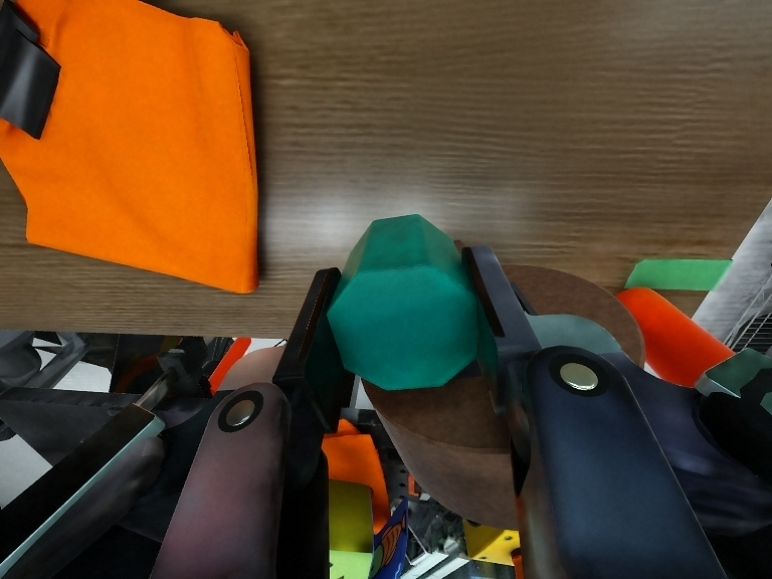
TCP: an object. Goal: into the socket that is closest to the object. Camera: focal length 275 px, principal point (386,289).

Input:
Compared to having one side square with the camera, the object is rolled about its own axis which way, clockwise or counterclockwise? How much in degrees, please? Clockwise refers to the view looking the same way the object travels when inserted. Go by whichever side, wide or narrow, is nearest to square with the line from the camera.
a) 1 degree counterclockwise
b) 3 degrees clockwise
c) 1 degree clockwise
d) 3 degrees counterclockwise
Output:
b
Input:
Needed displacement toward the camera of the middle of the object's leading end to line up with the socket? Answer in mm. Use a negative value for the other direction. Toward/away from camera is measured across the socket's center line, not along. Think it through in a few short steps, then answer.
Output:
Leading end at (411,340), socket at (475,325)
Gap along the axis ≈ 12.8 mm
Pushed straight in, it lands at (421,366)
Its miss has a component of 26.3 px toward the camera
Scale that way ≈ 1.82 px/mm
Offset = 26.3 / 1.82 = 14.5 mm
Final answer: -14.5
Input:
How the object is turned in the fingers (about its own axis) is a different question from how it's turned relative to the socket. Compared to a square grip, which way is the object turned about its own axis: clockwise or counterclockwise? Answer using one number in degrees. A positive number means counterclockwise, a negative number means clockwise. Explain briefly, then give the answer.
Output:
Across its leading end, its midline runs from (384,343) to (438,337)
Square in the fingers, that would run from (384,343) to (438,337)
So it's rolled about 0°
Final answer: 0
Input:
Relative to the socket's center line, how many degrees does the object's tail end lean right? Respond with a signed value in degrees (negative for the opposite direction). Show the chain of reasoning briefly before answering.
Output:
Leading end at (411,340)
30 mm back along its center line: (399,260)
If it were straight, that would be at (381,263)
The difference has a component of 17.6 px right
At about 3.43 px/mm, that's 17.6 / 3.43 = 5.1 mm
Its tail end leans asin(5.1 / 30) = 10° that way, so its leading end points left
Final answer: 10
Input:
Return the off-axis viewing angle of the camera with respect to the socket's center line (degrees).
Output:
51 degrees
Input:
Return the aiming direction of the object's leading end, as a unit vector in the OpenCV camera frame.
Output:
[0.16, 0.86, 0.48]
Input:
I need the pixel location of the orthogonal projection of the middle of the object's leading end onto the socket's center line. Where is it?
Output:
(469,299)
